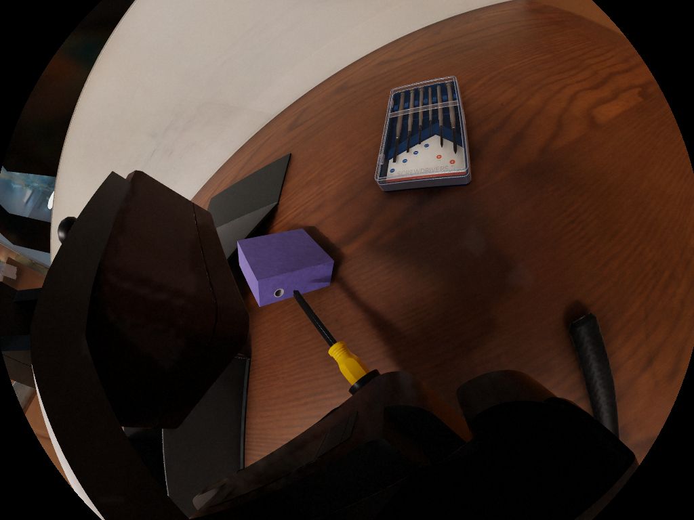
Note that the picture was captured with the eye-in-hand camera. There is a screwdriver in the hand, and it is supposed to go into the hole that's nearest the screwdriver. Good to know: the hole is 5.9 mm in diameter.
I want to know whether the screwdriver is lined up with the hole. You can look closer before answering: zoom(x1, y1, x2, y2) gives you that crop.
zoom(240, 240, 340, 340)
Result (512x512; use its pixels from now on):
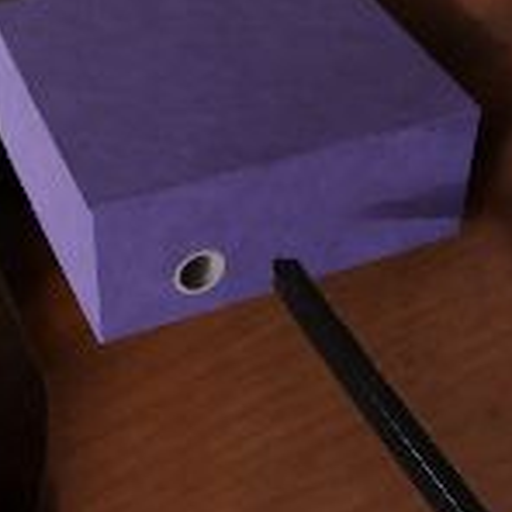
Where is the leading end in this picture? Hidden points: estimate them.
(276, 261)
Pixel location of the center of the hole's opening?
(199, 272)
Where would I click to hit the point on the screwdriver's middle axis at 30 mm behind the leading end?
(402, 434)
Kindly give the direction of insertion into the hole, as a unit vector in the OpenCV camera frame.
[-0.57, -0.55, 0.61]
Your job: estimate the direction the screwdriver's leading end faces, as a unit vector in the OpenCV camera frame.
[-0.59, -0.57, 0.58]
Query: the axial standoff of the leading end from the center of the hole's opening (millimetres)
8.7 mm
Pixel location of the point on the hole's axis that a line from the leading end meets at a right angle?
(227, 316)
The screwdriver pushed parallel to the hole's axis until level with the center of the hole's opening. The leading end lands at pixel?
(246, 218)
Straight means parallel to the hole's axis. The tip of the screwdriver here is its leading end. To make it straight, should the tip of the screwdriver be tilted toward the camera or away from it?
The tip should be tilted 2° away from the camera.
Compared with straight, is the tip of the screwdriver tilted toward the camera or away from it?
The tip is tilted 2° toward the camera.
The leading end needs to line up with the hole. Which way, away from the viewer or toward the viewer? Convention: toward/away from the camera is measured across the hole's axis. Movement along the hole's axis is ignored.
away
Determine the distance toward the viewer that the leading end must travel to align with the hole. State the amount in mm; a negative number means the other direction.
-3.8
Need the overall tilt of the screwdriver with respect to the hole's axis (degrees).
2 degrees
